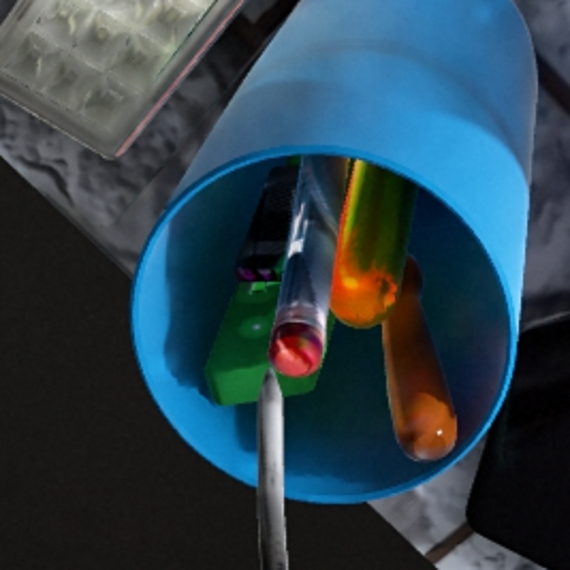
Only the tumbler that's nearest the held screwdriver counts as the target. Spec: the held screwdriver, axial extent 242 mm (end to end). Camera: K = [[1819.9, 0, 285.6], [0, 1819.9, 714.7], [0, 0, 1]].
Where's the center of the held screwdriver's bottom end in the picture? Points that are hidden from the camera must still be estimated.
(269, 371)
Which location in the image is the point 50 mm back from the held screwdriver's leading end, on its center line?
(287, 507)
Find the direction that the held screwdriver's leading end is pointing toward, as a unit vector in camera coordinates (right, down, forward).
[-0.08, -0.65, 0.75]
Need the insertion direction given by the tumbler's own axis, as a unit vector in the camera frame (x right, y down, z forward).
[0.16, -0.61, 0.78]
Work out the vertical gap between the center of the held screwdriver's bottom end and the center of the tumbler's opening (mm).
14 mm
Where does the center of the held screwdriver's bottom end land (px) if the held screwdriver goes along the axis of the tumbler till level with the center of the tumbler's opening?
(280, 342)
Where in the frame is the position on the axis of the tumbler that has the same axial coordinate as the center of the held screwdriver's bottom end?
(309, 366)
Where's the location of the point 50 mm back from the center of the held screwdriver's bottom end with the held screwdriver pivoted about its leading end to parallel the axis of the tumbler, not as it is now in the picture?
(223, 494)
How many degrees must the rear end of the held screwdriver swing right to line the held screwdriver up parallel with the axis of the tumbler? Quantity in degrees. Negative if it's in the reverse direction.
-14
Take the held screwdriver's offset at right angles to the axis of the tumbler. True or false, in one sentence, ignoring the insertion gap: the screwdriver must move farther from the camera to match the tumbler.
False, it must not move farther from the camera.
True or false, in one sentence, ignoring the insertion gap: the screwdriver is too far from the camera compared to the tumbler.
True, it is too far from the camera.
